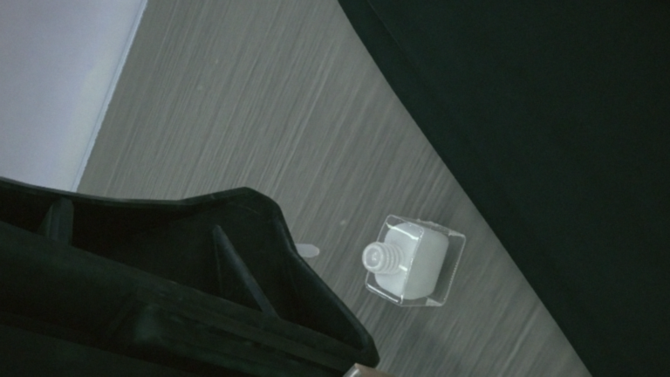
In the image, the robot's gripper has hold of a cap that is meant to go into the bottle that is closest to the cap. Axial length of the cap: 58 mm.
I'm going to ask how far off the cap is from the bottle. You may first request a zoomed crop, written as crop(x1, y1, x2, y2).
crop(260, 170, 430, 340)
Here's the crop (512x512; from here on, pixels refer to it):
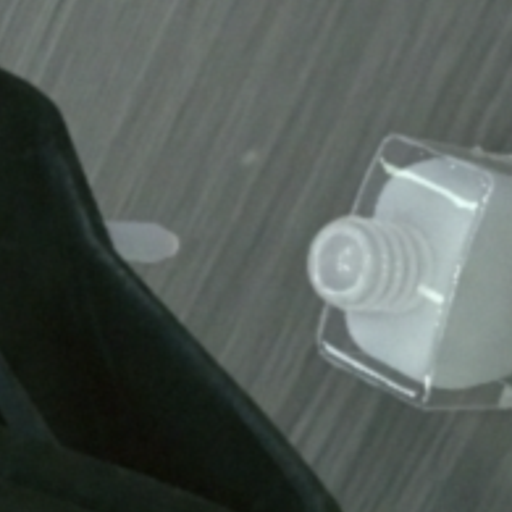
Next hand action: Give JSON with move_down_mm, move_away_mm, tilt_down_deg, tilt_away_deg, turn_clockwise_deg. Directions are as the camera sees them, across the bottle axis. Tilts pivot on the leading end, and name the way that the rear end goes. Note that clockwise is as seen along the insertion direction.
{"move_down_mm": 0.2, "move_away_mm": 3.1, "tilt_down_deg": 0, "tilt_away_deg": 3, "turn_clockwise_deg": 0}
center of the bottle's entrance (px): (337, 262)
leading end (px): (171, 244)
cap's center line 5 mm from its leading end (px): (141, 241)
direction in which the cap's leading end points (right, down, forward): [0.64, 0.14, 0.76]
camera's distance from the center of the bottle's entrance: 24.6 cm
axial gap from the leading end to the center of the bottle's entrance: 32.6 mm
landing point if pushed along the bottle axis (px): (356, 262)
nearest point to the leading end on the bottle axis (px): (152, 244)
